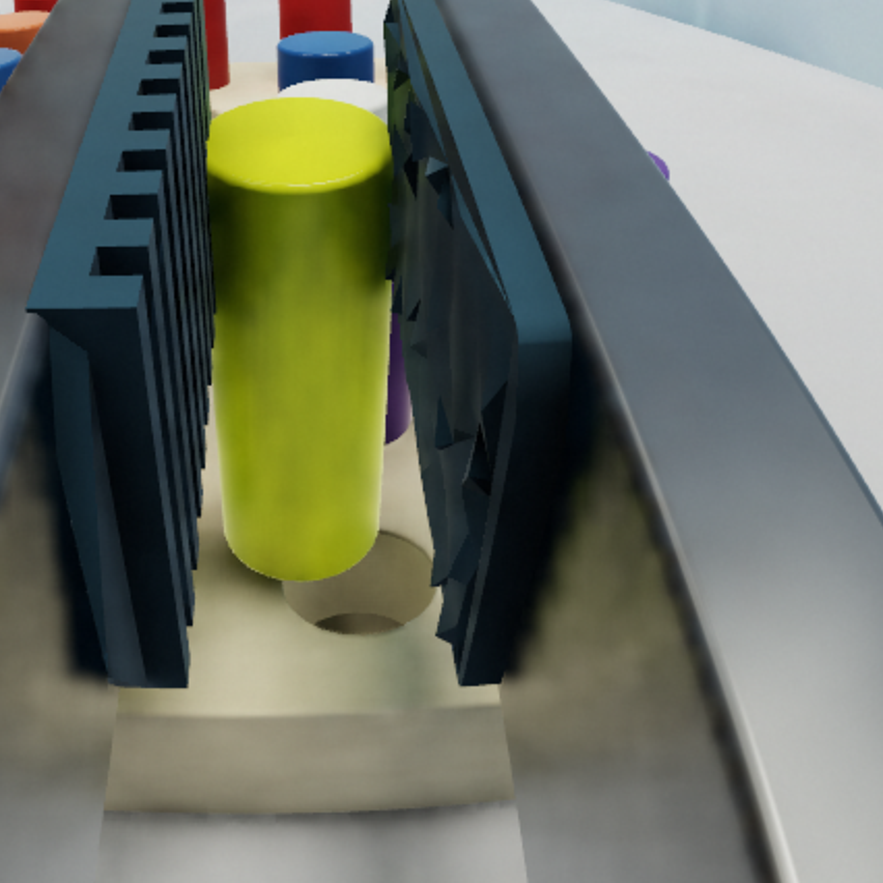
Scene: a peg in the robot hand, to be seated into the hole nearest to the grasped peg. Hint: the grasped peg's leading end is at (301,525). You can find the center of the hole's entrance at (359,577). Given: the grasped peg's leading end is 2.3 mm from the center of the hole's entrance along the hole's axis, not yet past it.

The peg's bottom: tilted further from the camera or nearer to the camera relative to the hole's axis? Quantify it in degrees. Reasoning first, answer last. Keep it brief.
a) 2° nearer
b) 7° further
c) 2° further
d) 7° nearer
Bottom at (301,525)
30 mm back along its center line: (297,258)
If it were straight, that would be at (294,233)
The difference has a component of 21.7 px nearer to the camera
At about 5.63 px/mm, that's 21.7 / 5.63 = 3.9 mm
Its back end leans asin(3.9 / 30) = 7° that way, so its bottom points further from the camera
Final answer: b
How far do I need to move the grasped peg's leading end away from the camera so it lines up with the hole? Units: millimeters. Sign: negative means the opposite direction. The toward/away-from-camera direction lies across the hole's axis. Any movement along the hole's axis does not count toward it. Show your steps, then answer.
Bottom at (301,525), hole at (359,577)
Gap along the axis ≈ 2.3 mm
Pushed straight in, it lands at (301,542)
Its miss has a component of 35.2 px further from the camera
Scale that way ≈ 7.25 px/mm
Offset = 35.2 / 7.25 = 4.9 mm
Final answer: -4.9
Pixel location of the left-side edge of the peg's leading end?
(223,524)
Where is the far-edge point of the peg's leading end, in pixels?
(303,470)
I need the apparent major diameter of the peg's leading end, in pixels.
155 px
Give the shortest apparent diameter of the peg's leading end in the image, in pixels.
113 px
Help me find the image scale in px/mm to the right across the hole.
11.1
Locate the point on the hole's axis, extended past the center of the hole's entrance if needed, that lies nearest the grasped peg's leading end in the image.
(360,559)
